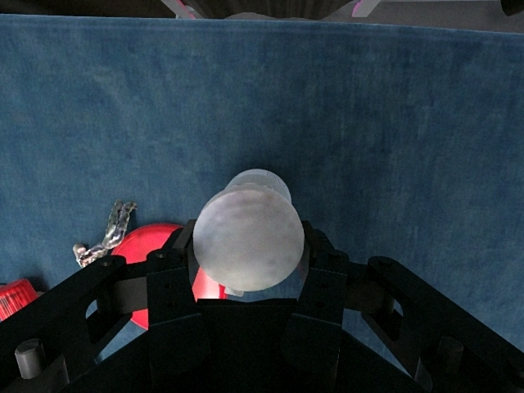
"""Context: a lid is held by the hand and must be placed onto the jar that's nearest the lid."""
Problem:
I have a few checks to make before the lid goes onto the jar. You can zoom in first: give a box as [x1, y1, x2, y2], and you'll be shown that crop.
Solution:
[150, 100, 360, 310]
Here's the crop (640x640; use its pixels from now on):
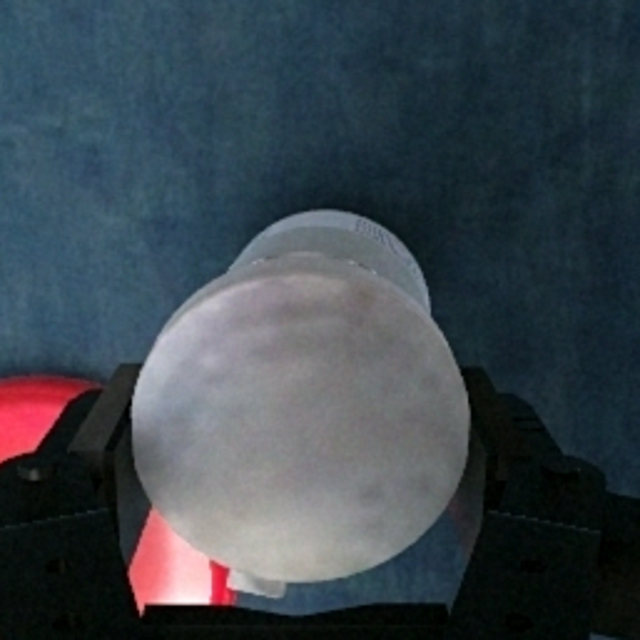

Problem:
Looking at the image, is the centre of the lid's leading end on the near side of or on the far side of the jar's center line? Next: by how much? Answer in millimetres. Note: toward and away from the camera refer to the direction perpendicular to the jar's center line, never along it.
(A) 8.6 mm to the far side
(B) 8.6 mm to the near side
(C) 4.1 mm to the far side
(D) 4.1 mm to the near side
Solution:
D

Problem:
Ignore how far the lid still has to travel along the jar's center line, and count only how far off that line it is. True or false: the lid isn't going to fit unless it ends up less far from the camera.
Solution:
False

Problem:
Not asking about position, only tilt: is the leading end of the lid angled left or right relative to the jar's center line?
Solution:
left

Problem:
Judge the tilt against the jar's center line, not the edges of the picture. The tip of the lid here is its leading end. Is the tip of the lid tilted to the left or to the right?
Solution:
The tip is tilted to the left.
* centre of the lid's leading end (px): [302, 409]
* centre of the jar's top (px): [307, 373]
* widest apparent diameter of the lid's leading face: 319 px
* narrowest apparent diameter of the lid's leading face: 291 px
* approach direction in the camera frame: [0.08, -0.28, 0.96]
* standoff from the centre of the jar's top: 25.3 mm
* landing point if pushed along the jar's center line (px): [317, 355]
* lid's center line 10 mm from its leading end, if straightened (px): [294, 436]
